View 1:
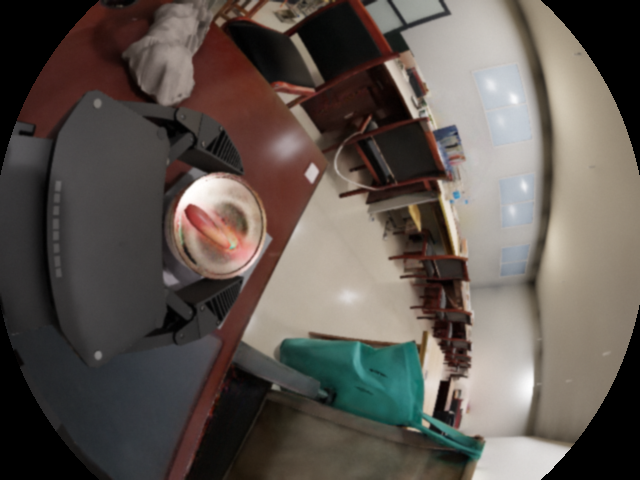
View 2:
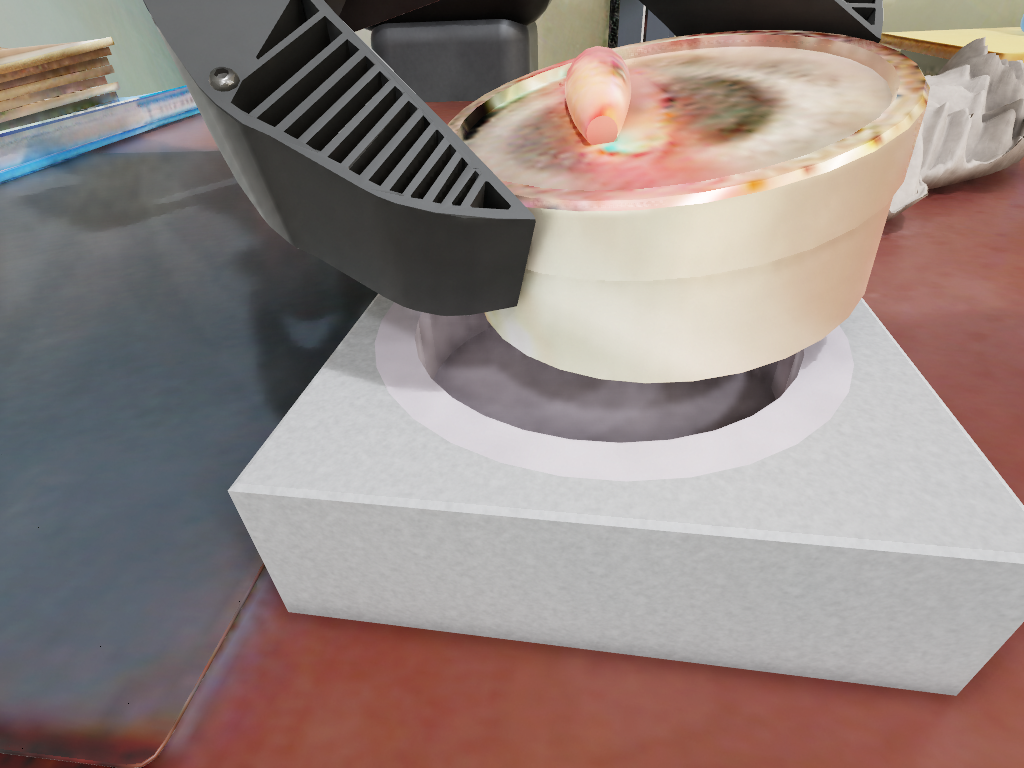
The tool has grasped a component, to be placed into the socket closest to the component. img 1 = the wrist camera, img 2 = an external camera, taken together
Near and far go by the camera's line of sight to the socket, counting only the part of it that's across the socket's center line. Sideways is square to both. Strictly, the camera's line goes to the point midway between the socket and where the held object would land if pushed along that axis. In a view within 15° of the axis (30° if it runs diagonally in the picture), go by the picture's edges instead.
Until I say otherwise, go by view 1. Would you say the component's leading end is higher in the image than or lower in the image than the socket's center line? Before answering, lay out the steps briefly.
Leading end at [207, 225], socket at [204, 244]
Gap along the axis ≈ 8.9 mm
Pushed straight in, it lands at [203, 227]
Its miss has a component of 15.7 px toward the top of the picture
Scale that way ≈ 1.15 px/mm
Offset = 15.7 / 1.15 = 13.7 mm
=> higher
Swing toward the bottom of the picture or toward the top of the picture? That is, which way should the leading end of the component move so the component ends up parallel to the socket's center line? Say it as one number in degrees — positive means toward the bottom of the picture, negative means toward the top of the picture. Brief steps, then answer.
Leading end at [207, 225]
30 mm back along its center line: [223, 225]
If it were straight, that would be at [222, 218]
The difference has a component of 7.3 px toward the bottom of the picture
At about 1.37 px/mm, that's 7.3 / 1.37 = 5.3 mm
Its back end leans asin(5.3 / 30) = 10° that way, so its leading end points toward the top of the picture
=> 10
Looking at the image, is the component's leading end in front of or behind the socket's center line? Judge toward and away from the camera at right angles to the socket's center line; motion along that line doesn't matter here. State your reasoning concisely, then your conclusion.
View 1: leading end at [207, 225], socket at [204, 244]
View 2: leading end at [656, 261], socket at [600, 317]
Let g be the gap along the axis, d the offset away from view 1's camera, and s the offset downward in view 1
s ≈ -13.6 mm
In view 1 it looks 7.3 mm out along the axis: 0.38 g + 0.92 d + 0.08 s = 7.3
In view 2 it looks 12.4 mm out along the axis: 0.87 g - 0.22 d - 0.43 s = 12.4
Solving: g = 8.9 mm, d = 5.4 mm
=> behind
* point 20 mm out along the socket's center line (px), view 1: [213, 241]
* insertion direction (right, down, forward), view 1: [-0.77, 0.13, 0.63]
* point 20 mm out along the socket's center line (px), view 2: [606, 225]
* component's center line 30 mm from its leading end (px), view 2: [655, 112]
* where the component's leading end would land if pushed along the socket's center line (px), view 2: [652, 298]
